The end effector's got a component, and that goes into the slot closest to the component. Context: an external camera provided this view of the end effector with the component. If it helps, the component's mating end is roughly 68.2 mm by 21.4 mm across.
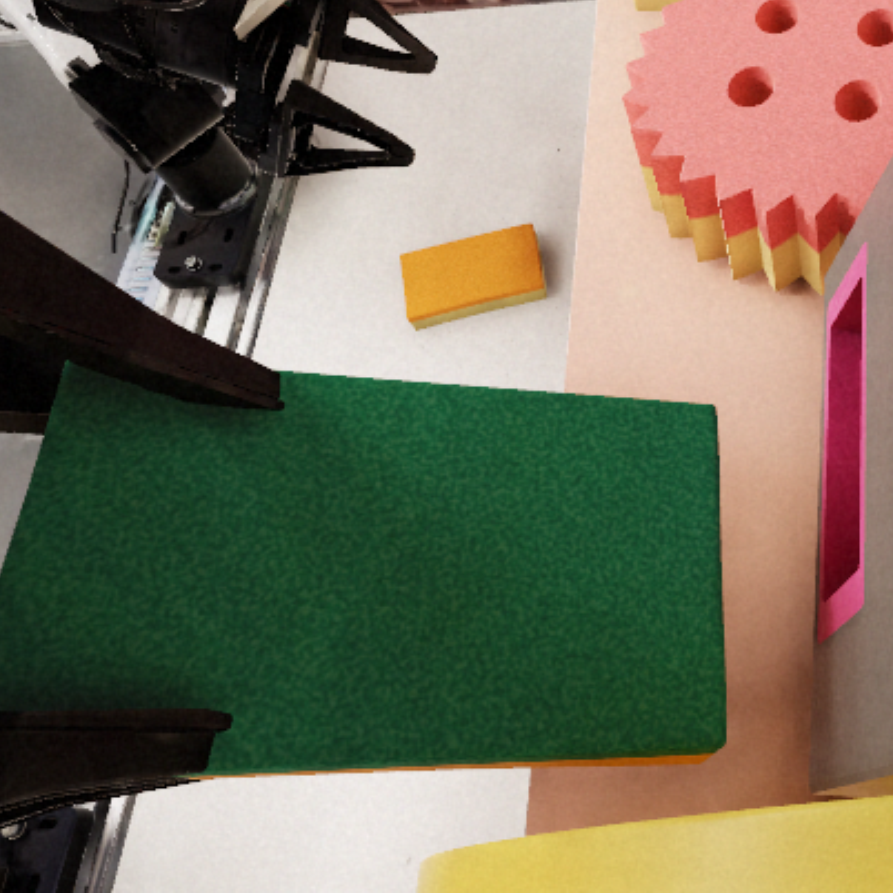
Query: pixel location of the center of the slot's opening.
(843, 433)

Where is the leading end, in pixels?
(711, 578)

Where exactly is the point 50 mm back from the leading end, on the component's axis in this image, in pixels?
(446, 573)

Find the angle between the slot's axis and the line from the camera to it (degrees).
73°

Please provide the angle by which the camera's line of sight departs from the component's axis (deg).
77°

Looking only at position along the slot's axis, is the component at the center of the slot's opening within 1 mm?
No

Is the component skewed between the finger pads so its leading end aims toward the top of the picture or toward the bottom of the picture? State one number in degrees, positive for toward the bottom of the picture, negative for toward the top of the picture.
0

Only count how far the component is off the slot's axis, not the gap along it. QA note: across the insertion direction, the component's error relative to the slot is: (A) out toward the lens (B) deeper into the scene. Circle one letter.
A

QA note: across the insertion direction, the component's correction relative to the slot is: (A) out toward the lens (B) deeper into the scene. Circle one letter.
B

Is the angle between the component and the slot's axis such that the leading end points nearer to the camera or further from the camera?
Further

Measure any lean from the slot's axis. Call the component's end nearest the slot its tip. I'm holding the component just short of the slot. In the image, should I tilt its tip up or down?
Down
